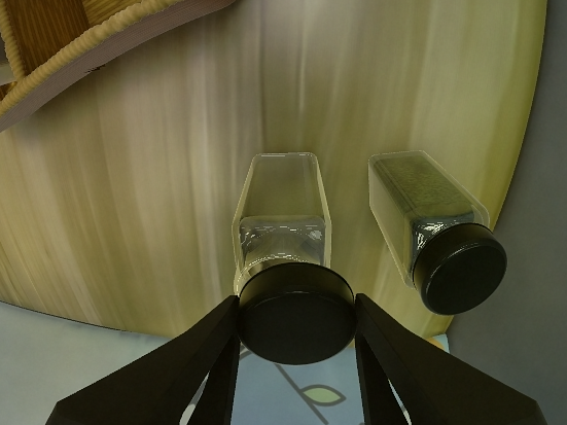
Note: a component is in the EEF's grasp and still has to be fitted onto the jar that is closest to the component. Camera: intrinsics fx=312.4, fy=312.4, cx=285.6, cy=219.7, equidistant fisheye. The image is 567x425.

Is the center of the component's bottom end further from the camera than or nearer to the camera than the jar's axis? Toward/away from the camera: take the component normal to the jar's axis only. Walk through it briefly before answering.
Leading end at [296, 306], jar at [281, 291]
Gap along the axis ≈ 6.1 mm
Pushed straight on, it lands at [296, 295]
Its miss has a component of 3.7 px further from the camera
Scale that way ≈ 1.83 px/mm
Offset = 3.7 / 1.83 = 2.0 mm
Answer: further
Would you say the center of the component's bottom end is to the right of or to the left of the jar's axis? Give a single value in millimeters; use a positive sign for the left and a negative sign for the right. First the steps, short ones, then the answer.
Leading end at [296, 306], jar at [281, 291]
Gap along the axis ≈ 6.1 mm
Pushed straight on, it lands at [296, 295]
Its miss has a component of 14.8 px to the right
Scale that way ≈ 2.58 px/mm
Offset = 14.8 / 2.58 = 5.7 mm
Answer: -5.7
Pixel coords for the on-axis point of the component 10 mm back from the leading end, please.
[296, 326]
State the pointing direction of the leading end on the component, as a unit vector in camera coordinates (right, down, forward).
[0.01, -0.50, 0.87]
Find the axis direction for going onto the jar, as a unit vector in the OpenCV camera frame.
[0.01, -0.51, 0.86]
